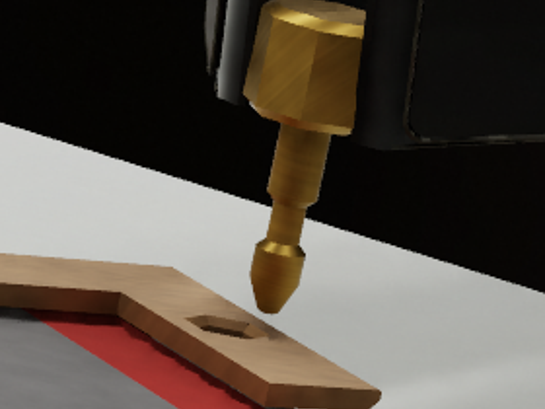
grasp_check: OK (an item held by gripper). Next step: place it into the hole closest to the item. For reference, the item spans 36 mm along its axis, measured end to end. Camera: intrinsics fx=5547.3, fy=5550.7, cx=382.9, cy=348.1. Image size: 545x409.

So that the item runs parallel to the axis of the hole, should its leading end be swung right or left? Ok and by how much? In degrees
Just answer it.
0°
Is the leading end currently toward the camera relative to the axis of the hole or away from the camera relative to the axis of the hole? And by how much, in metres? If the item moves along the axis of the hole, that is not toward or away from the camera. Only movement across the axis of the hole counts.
0.0022 m away
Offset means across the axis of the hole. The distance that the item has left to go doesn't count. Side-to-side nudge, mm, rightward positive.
-4.3 mm
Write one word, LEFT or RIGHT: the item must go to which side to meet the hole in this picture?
LEFT
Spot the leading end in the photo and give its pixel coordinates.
(267, 312)
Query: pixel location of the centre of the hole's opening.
(227, 327)
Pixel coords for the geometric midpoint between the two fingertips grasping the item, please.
(316, 11)
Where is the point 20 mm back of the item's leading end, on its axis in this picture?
(302, 148)
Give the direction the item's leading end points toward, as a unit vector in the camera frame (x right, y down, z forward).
[-0.21, 0.95, 0.22]
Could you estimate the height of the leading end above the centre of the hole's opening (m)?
0.0022
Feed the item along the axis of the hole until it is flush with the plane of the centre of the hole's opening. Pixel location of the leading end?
(263, 330)
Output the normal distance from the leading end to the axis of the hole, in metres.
0.0048
